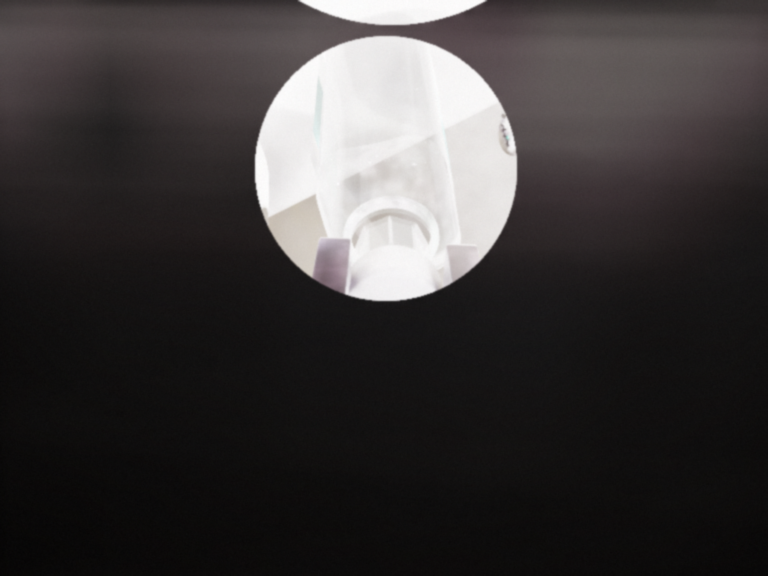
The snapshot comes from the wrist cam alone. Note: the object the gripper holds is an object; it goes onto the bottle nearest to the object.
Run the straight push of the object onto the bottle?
No. Swing the object's rear end 18.9 degrees further from the camera, pivoting on its leading end. Then slide it straight on.
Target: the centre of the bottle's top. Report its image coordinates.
(392, 272)
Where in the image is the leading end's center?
(393, 292)
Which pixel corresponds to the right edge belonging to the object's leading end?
(442, 289)
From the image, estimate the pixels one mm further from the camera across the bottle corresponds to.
3.3
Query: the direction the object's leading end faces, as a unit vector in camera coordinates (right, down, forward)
[0.00, -0.35, 0.94]
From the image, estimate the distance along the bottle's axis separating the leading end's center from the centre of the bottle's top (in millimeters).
8.0
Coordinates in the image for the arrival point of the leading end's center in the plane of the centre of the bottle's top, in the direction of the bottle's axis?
(391, 270)
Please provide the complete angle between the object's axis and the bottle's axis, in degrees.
18.9
